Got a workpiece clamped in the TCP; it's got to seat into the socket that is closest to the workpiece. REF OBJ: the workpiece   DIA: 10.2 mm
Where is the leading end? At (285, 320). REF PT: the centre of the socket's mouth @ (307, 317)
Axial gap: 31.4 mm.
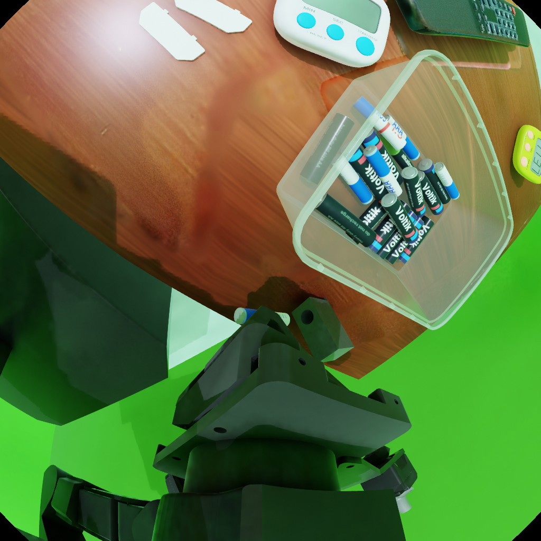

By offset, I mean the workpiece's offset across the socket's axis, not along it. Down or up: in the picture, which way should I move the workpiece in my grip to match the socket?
up

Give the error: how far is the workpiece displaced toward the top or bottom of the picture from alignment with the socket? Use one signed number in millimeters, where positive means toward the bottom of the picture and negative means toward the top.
+3.9 mm

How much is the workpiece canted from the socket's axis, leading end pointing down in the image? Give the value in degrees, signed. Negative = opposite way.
0

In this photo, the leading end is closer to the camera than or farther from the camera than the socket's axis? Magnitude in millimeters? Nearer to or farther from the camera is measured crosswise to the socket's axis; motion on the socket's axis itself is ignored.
2.5 mm closer

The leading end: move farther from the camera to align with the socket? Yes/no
Yes
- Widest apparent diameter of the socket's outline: 15 px
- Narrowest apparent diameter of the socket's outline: 12 px
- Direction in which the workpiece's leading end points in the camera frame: [0.68, 0.20, 0.70]
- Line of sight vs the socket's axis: 35°
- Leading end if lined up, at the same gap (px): (283, 314)
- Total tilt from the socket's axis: 0°
